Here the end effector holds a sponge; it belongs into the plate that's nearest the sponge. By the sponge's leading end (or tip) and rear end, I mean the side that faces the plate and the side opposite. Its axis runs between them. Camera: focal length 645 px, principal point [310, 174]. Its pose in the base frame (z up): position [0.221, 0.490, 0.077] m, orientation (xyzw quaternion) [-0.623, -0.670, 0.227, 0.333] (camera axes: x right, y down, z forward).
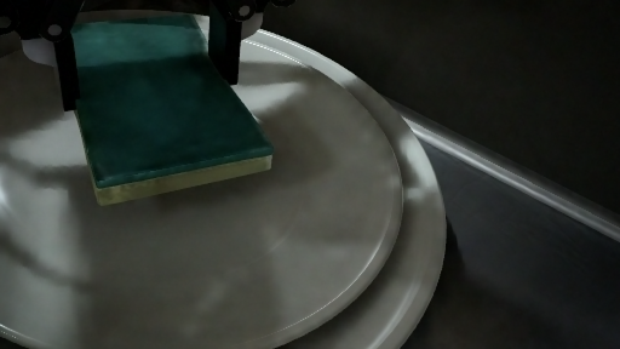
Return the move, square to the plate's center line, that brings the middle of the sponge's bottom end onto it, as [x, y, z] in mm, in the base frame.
[26.3, 12.8, 0.0]

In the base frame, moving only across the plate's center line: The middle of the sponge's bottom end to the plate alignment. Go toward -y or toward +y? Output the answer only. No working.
+y

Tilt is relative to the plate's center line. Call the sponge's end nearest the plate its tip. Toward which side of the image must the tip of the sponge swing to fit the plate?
Left

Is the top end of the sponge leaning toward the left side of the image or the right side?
Left side

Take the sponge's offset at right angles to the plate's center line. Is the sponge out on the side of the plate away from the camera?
Yes

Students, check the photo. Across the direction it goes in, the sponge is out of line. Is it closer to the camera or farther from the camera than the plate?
Farther

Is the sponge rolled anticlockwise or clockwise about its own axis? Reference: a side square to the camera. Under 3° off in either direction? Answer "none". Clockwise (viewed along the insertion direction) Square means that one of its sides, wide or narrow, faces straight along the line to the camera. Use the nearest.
Anticlockwise

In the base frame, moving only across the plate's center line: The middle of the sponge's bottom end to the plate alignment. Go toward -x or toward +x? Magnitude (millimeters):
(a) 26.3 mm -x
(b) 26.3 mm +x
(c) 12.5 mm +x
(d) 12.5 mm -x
b

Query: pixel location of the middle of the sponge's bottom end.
[153, 106]

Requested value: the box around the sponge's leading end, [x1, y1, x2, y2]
[48, 33, 272, 207]

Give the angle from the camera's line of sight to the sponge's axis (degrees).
52.2

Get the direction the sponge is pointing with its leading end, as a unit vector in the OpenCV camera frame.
[-0.14, 0.72, 0.68]

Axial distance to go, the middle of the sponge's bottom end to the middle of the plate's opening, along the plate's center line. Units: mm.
3.5 mm

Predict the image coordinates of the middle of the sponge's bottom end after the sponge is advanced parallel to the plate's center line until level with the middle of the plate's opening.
[153, 112]

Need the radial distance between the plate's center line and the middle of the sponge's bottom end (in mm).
29.2
